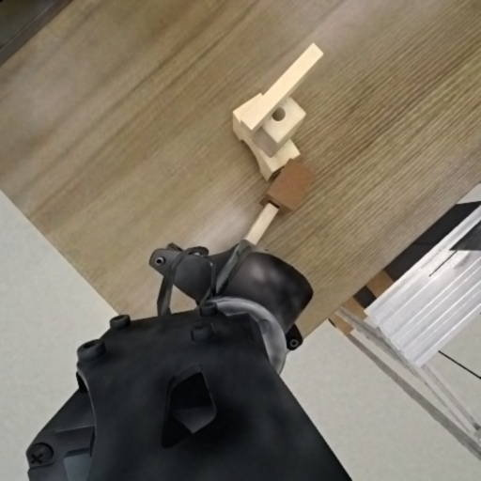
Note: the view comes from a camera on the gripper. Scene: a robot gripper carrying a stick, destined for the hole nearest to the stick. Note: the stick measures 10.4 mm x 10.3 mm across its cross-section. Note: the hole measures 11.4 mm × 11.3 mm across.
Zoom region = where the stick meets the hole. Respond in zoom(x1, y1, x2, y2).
zoom(210, 170, 310, 270)
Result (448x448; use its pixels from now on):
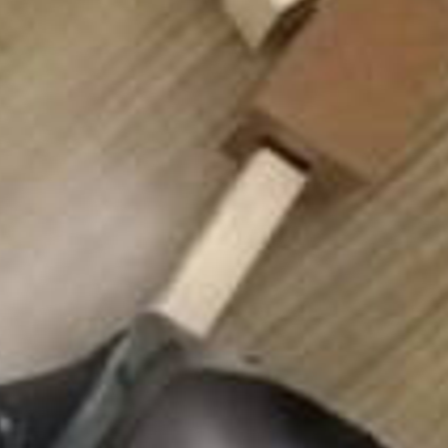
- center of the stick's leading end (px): [279, 165]
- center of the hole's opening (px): [284, 155]
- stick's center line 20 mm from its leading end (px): [224, 250]
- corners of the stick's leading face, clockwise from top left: [252, 154], [265, 147], [308, 177], [293, 182]
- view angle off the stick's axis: 76 deg
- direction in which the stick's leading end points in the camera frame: [0.55, -0.84, 0.01]
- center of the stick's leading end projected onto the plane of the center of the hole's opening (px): [283, 159]
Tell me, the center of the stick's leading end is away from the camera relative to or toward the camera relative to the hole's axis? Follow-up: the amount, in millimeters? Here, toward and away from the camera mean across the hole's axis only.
Hard to tell from this view: probably between 7 mm toward and 8 mm away. I'd look again from closer, or from another side.
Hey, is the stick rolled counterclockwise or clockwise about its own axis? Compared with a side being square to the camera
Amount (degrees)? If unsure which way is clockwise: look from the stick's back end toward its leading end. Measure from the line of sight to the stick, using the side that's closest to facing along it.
Hard to tell from this view: somewhere between 23 deg clockwise and 14 deg counterclockwise. I'd look again from closer, or from another side.
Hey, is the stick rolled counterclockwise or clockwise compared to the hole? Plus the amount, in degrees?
Unclear from this view: somewhere between 26 deg clockwise and 12 deg counterclockwise. I'd look again from closer, or from another side.
